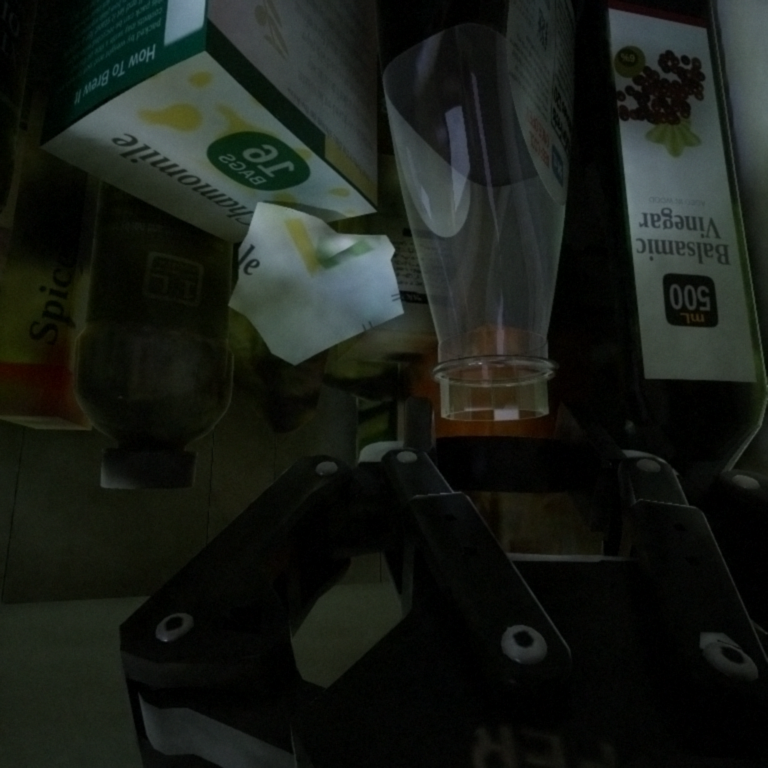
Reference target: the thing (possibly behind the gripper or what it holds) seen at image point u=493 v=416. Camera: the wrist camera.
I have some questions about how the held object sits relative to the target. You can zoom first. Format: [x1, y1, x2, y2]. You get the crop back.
[400, 320, 630, 550]
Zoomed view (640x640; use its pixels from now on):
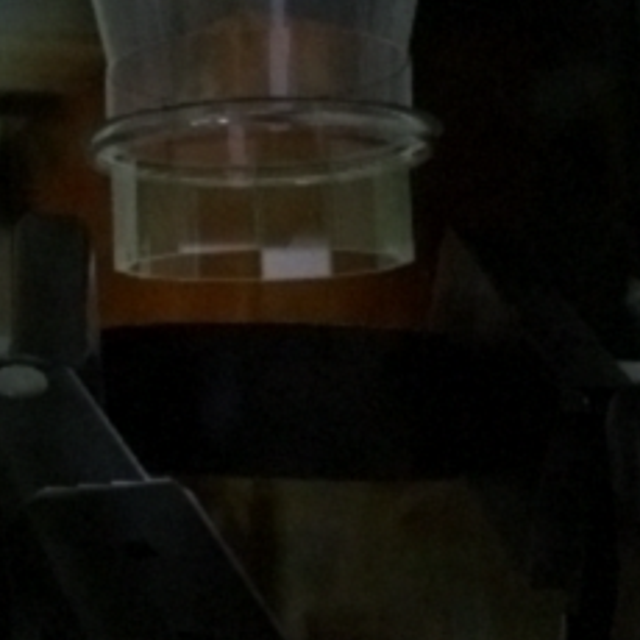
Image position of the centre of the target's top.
(260, 267)
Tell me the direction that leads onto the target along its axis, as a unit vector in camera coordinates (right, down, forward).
[0.01, -0.98, 0.18]
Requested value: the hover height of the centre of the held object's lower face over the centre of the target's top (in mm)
7.9 mm
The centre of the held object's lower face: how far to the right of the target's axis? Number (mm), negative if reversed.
+0.4
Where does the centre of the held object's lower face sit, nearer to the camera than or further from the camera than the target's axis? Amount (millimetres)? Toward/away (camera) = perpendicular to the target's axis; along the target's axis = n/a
Unclear from this view: probably between 9.0 mm nearer and 2.0 mm further. A closer look or another angle would help.
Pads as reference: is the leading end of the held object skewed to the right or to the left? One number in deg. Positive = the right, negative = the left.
-1
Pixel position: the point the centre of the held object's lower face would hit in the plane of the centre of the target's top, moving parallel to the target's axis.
(264, 260)
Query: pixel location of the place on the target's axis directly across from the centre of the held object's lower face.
(262, 336)
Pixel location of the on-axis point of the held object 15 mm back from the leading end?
(268, 473)
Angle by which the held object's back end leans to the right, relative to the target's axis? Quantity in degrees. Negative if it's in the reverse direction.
-1
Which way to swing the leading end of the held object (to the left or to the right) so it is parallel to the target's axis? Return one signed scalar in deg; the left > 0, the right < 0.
+1
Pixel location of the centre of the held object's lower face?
(266, 332)
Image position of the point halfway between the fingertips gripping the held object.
(253, 298)
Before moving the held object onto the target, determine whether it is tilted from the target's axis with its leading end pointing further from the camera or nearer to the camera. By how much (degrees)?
nearer, 1°
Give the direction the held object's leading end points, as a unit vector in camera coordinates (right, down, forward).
[0.02, -0.99, 0.16]
